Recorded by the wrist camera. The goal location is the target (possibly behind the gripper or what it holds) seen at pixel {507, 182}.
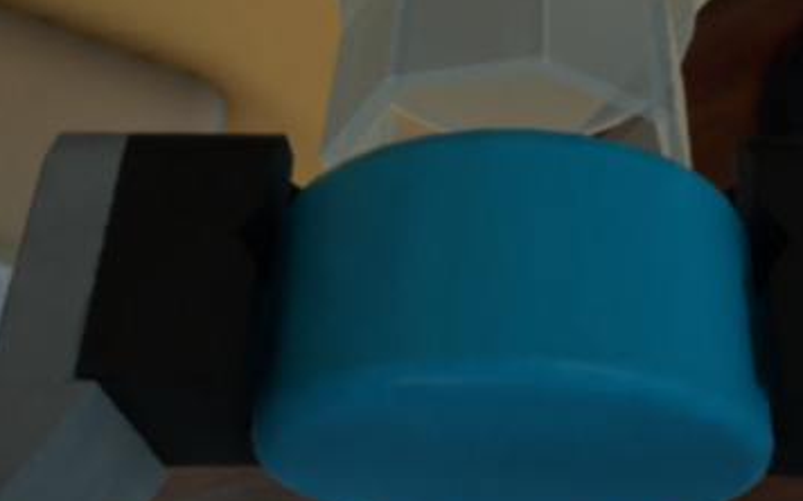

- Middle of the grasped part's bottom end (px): (511, 243)
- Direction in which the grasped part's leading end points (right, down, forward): [0.03, -0.80, 0.60]
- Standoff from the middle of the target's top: 3.4 mm
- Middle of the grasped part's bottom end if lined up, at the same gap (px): (506, 223)
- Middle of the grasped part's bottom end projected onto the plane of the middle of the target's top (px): (512, 201)

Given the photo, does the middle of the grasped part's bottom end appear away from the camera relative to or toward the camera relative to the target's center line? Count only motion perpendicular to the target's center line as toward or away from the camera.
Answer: Away

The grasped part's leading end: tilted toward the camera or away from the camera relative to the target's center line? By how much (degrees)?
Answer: 7° toward

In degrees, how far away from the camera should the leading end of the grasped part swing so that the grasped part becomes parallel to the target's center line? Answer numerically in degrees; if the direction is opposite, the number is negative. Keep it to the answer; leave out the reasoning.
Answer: 7
